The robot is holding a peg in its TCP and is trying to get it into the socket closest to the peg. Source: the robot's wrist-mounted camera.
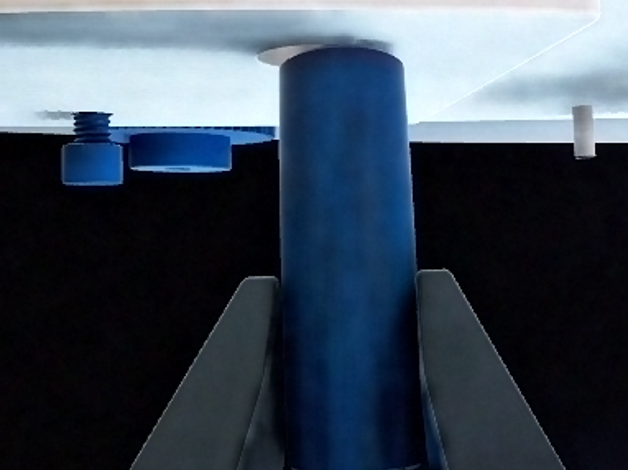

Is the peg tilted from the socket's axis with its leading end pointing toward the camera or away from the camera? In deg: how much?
Away, 11°

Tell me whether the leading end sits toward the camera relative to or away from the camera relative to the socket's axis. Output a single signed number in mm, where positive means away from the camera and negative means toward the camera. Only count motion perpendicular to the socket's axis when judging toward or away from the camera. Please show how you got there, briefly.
Leading end at (341, 68), socket at (319, 58)
Gap along the axis ≈ 2.4 mm
Pushed straight in, it lands at (340, 50)
Its miss has a component of 7.8 px toward the camera
Scale that way ≈ 1.54 px/mm
Offset = 7.8 / 1.54 = 5.1 mm
Final answer: -5.1
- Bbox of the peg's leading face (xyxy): [278, 43, 403, 89]
